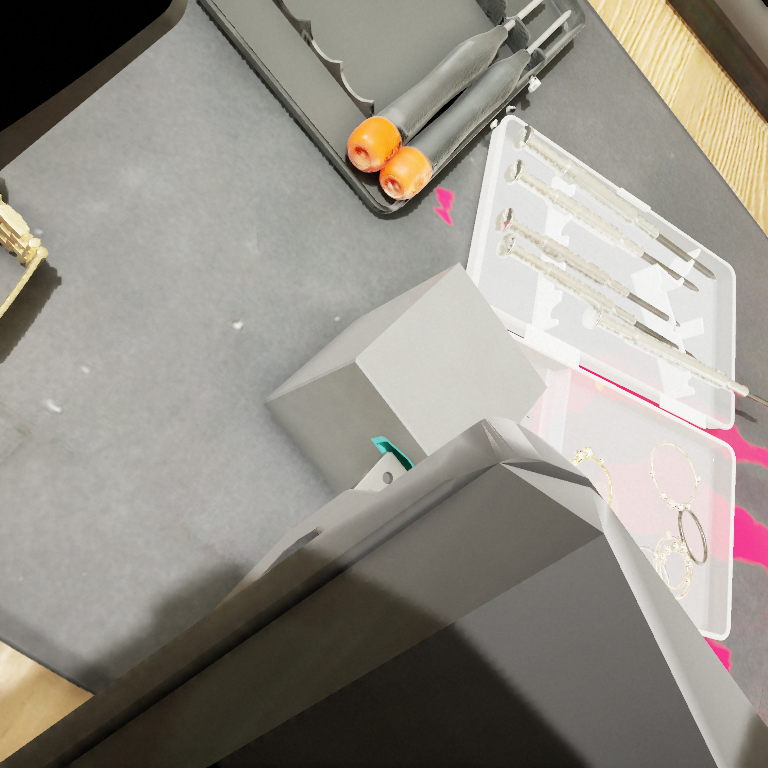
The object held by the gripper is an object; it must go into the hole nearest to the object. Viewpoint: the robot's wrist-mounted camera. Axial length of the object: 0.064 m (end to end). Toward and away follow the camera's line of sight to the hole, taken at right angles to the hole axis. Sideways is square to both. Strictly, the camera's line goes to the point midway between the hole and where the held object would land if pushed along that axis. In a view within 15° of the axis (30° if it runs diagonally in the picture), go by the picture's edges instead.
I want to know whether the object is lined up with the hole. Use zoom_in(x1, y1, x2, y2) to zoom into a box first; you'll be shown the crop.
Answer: zoom_in(360, 410, 480, 530)
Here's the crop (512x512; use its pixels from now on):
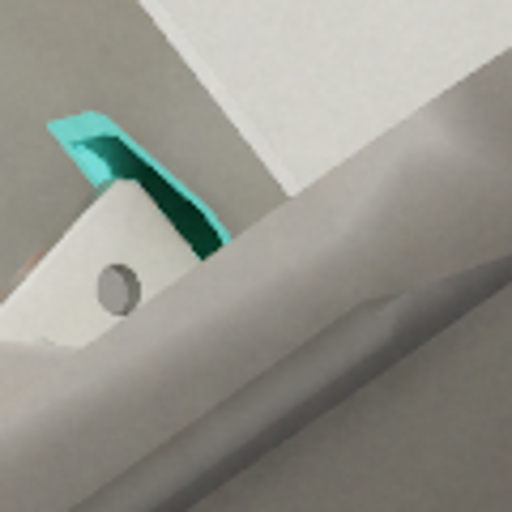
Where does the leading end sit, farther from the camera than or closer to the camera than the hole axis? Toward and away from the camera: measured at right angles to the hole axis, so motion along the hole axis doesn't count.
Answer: Closer
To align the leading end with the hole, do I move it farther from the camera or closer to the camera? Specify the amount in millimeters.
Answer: Farther, 2 mm
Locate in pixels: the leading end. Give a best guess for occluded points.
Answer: (168, 225)
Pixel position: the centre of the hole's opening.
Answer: (174, 227)
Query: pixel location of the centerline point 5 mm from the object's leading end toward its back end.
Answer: (99, 303)
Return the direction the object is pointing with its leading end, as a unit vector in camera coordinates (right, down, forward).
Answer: [0.59, -0.60, 0.54]
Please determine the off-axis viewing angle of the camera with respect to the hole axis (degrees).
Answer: 61.2 degrees
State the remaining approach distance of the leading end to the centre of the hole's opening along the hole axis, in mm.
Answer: 1 mm
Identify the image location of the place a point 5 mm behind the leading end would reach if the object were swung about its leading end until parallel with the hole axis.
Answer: (99, 303)
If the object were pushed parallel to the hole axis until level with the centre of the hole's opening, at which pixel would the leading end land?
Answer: (187, 204)
